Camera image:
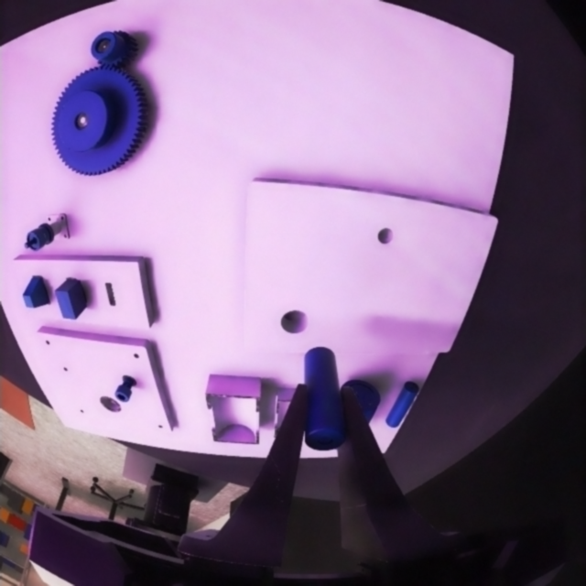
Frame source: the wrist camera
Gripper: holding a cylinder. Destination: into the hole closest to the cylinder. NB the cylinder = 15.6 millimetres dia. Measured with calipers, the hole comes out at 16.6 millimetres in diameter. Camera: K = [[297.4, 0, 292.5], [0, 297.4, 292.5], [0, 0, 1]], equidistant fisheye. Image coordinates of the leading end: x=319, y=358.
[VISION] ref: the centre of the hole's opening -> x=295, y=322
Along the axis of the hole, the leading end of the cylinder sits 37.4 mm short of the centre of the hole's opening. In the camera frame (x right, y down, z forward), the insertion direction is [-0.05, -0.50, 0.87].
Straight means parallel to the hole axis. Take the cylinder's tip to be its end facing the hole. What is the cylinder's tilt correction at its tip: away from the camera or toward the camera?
The tip needs 2° toward the camera.
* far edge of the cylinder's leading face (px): x=320, y=369
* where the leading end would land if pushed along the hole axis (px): x=312, y=316
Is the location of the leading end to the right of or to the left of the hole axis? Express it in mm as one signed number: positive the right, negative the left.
10.6
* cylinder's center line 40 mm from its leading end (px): x=324, y=422
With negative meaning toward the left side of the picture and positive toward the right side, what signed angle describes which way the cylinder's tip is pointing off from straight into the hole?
+4°
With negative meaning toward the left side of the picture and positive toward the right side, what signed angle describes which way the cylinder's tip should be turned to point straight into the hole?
-4°
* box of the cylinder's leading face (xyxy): [304, 346, 335, 369]
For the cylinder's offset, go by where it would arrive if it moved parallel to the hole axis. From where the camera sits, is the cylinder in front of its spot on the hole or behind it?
in front
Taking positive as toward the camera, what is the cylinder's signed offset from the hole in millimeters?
+2.6 mm
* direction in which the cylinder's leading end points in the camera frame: [0.02, -0.47, 0.88]
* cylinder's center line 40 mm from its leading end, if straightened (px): x=331, y=424
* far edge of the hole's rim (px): x=296, y=333
